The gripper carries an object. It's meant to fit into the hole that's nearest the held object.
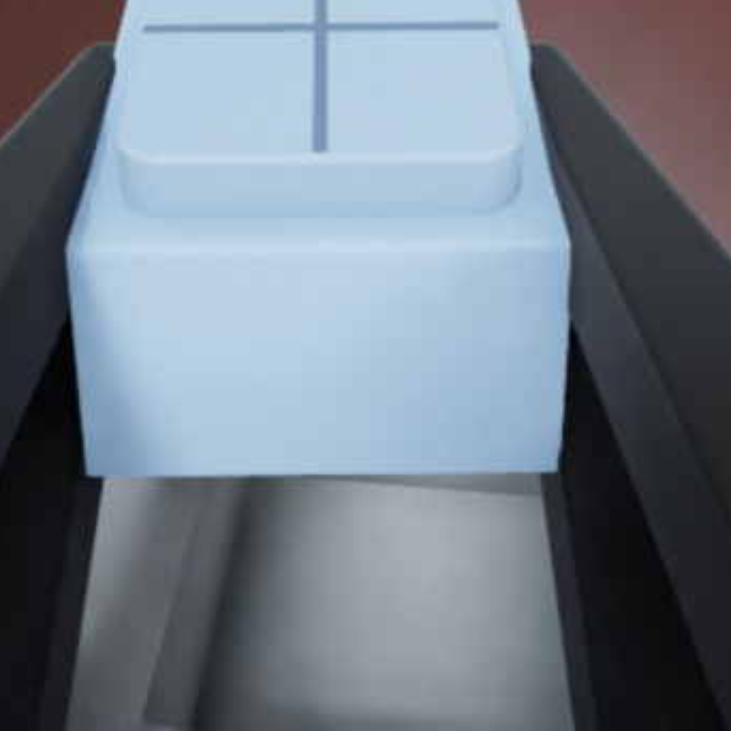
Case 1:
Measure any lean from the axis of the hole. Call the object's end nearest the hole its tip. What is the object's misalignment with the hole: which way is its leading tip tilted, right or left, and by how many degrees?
Left, 4 degrees
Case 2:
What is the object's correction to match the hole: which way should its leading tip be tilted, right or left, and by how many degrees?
Right, 4 degrees
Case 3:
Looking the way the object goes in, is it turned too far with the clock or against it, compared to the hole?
Against it
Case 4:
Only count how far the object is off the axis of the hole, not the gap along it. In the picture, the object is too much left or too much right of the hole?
Too much left
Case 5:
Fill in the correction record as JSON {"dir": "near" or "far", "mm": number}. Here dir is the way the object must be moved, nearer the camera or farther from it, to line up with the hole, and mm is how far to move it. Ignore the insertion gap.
{"dir": "far", "mm": 1.8}
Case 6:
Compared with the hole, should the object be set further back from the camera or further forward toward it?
Further back
